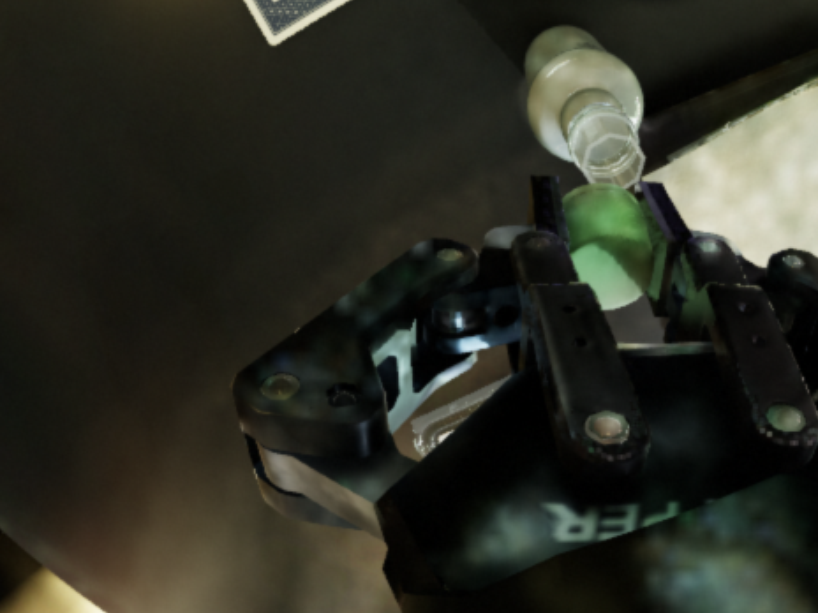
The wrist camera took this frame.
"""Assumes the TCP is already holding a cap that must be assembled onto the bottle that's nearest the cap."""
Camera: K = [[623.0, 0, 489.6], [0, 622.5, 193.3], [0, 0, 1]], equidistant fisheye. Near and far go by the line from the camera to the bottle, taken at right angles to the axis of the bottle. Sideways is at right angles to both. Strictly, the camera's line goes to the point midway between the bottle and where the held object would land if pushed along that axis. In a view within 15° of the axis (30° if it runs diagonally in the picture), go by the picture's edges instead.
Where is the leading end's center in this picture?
(596, 220)

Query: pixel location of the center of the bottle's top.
(613, 163)

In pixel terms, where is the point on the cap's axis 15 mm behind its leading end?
(603, 255)

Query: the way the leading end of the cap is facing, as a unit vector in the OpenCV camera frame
[0.03, -0.56, 0.83]

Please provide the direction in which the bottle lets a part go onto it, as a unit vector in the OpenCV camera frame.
[0.01, -0.39, 0.92]

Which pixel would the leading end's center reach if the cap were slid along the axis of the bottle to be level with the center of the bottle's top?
(583, 180)

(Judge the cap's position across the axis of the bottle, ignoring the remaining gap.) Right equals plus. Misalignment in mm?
-10.7 mm

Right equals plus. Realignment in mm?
10.7 mm

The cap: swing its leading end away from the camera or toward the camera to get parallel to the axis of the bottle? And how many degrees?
10° away

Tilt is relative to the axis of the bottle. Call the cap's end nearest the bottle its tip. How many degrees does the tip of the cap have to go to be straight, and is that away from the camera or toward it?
10°, away from the camera

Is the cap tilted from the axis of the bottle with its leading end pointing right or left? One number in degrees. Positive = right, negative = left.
5

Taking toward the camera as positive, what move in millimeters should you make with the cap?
1.6 mm

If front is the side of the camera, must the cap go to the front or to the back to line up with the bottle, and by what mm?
To the front, 1.6 mm.

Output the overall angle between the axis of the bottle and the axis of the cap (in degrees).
11
